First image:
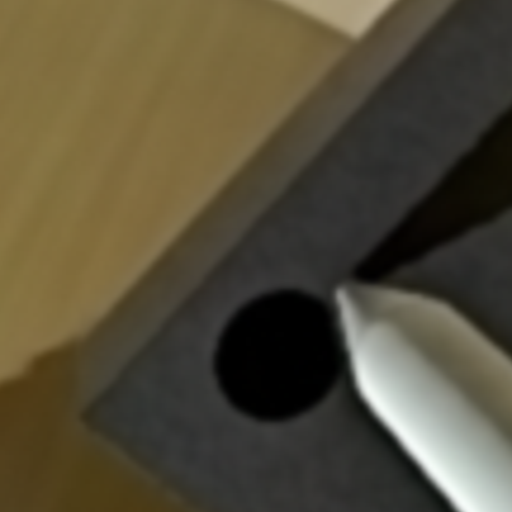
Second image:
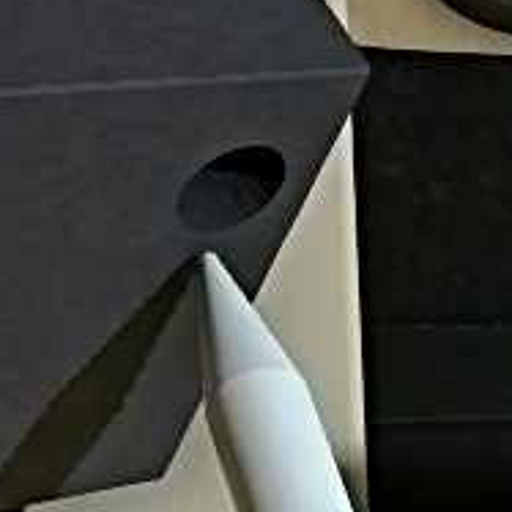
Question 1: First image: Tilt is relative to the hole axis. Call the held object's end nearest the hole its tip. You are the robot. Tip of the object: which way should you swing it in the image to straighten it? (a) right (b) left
a
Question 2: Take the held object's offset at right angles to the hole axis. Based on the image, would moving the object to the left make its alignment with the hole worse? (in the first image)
No
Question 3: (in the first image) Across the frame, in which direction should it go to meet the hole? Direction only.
left
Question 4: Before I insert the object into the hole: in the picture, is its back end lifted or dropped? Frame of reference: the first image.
Dropped
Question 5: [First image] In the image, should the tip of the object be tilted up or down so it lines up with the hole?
down
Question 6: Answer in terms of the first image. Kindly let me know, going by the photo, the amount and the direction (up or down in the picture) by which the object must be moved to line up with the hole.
Down, 5.2 mm
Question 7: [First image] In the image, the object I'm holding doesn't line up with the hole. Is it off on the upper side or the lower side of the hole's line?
upper
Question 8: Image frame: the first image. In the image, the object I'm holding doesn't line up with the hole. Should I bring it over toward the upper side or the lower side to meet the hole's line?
lower
